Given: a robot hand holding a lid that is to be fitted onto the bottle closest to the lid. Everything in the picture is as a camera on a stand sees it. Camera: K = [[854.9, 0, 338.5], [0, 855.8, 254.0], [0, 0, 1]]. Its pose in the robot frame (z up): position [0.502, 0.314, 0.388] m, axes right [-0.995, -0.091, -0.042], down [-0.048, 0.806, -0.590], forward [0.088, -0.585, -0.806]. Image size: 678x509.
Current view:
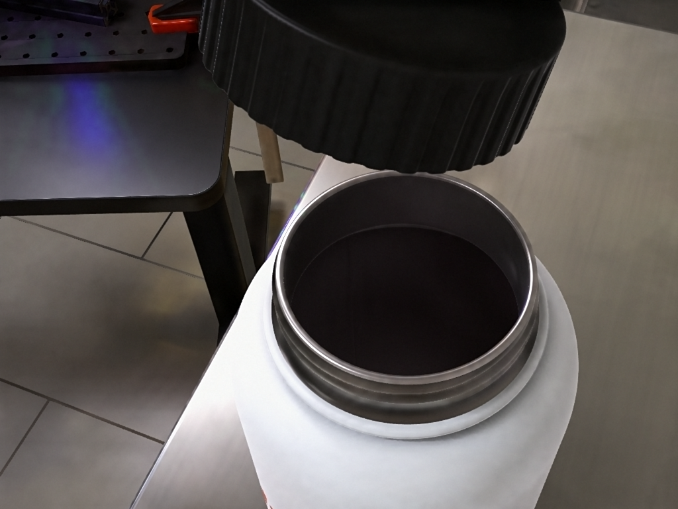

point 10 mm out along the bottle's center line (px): (406, 238)
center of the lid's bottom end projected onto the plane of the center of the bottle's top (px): (370, 193)
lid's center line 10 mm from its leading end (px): (380, 22)

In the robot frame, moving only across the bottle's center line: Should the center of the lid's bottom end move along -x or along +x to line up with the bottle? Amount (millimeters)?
-x, 9 mm

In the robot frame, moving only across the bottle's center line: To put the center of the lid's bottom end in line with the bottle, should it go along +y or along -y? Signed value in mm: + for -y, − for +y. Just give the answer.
-21
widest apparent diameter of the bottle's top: 264 px
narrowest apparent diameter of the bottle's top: 214 px
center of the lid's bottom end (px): (367, 66)
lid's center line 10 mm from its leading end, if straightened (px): (367, 26)
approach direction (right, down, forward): [0.04, 0.59, 0.81]

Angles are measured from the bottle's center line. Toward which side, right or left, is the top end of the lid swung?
right

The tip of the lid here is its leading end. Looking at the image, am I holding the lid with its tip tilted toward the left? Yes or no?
Yes
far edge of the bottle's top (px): (404, 166)
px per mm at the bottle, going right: 4.5
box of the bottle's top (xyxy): [274, 167, 537, 382]

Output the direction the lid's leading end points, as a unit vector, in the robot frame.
[0.26, 0.19, -0.95]
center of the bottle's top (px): (405, 265)

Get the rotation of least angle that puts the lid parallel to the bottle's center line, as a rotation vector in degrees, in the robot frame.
[-11, 15, 0]

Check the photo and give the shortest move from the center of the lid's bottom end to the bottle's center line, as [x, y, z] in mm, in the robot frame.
[-9.3, 20.6, 0.0]

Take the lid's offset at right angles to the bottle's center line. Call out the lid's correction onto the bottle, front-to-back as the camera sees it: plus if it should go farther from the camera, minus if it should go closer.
-21 mm

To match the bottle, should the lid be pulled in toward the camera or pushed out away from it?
Pulled in
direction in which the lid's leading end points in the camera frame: [-0.23, 0.70, 0.67]

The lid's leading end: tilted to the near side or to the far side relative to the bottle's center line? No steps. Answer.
near side

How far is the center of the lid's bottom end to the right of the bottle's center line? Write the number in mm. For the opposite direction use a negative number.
-8

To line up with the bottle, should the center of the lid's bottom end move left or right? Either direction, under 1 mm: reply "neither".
right
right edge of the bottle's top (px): (539, 266)
